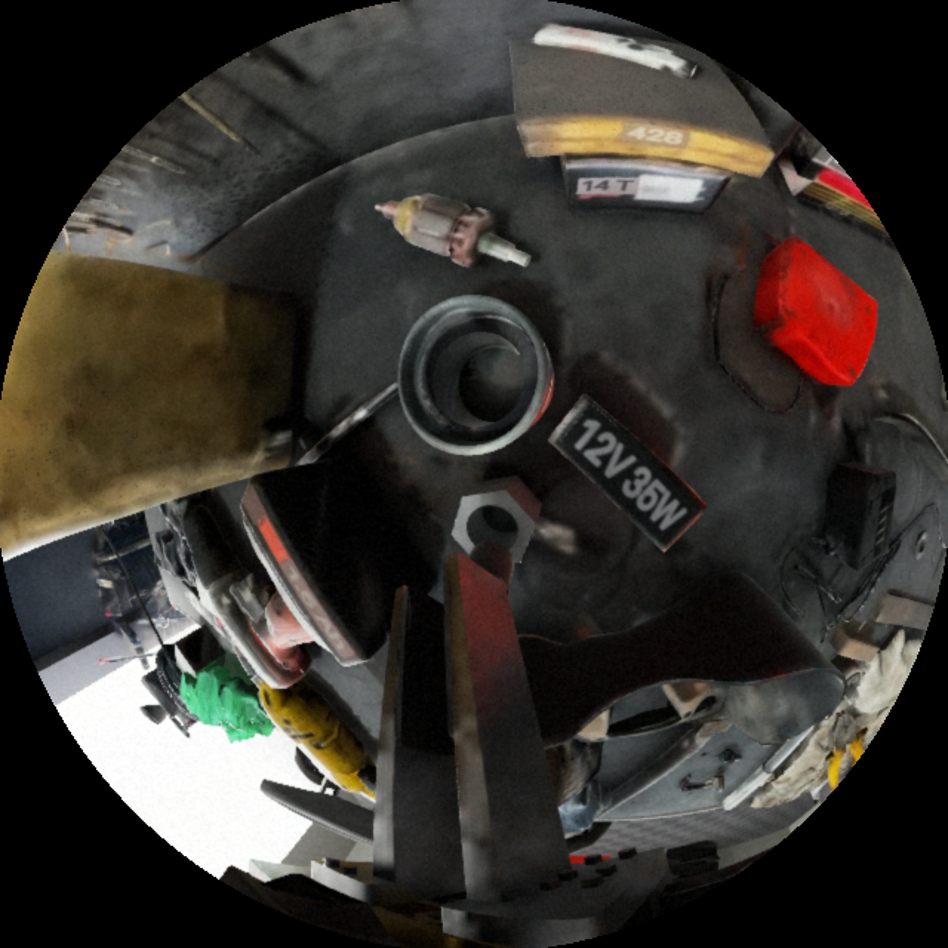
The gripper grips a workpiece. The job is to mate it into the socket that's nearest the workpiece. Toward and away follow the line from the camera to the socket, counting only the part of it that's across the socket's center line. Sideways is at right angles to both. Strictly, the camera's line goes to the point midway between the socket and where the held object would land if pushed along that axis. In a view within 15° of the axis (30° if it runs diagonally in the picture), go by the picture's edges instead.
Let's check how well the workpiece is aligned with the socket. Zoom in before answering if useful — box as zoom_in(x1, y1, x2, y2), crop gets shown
zoom_in(420, 500, 570, 650)
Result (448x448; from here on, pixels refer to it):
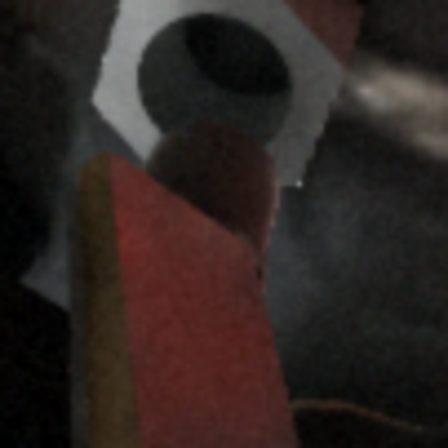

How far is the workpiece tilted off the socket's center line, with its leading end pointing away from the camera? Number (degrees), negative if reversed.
-3.5

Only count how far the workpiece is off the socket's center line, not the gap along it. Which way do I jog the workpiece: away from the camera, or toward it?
toward

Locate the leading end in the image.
(212, 181)

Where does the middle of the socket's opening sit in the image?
(213, 87)

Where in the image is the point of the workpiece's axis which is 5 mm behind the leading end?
(205, 199)

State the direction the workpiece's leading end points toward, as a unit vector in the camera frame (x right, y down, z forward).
[0.24, -0.27, 0.93]

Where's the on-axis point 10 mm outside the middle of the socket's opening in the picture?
(197, 111)

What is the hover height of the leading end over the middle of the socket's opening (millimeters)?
12.7 mm

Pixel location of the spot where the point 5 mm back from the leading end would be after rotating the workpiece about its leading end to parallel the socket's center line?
(204, 196)

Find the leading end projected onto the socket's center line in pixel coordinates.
(192, 118)

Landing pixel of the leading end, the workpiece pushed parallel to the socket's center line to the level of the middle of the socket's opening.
(231, 146)

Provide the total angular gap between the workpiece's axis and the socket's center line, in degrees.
5.7 degrees
